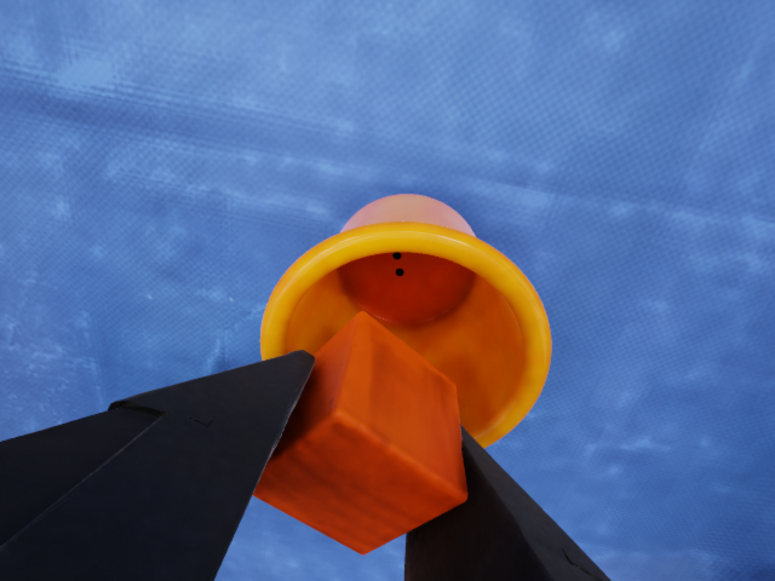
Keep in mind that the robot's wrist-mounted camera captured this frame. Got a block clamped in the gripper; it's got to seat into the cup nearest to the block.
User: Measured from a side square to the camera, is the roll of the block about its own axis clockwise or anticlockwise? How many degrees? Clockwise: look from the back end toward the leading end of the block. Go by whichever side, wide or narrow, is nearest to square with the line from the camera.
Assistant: Clockwise, 33.7°
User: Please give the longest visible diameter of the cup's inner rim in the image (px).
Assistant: 246 px
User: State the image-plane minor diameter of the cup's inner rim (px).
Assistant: 201 px
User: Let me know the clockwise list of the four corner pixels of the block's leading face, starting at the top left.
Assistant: (287, 378), (362, 307), (457, 381), (377, 438)
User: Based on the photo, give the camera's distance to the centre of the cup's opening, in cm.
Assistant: 7.9 cm
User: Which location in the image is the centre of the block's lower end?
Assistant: (370, 379)
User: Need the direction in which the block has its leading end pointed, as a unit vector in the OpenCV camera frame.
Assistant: [0.07, -0.49, 0.87]
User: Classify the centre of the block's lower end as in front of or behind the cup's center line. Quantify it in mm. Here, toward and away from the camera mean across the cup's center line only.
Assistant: Behind, 3.3 mm
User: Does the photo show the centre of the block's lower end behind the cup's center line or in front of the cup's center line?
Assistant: Behind
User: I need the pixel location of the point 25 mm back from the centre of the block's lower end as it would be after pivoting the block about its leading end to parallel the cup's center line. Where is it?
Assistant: (351, 488)
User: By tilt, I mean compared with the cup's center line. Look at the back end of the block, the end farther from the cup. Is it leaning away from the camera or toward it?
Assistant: Away
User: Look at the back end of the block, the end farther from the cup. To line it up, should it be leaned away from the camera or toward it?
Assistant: Toward it
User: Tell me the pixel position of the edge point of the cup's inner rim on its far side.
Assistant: (391, 453)
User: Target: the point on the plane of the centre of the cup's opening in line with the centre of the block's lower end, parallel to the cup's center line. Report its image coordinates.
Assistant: (371, 376)
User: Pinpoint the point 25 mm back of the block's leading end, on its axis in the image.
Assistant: (352, 495)
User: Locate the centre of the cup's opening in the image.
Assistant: (403, 367)
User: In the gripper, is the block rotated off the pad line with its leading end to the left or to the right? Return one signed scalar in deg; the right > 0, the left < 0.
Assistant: -1.5
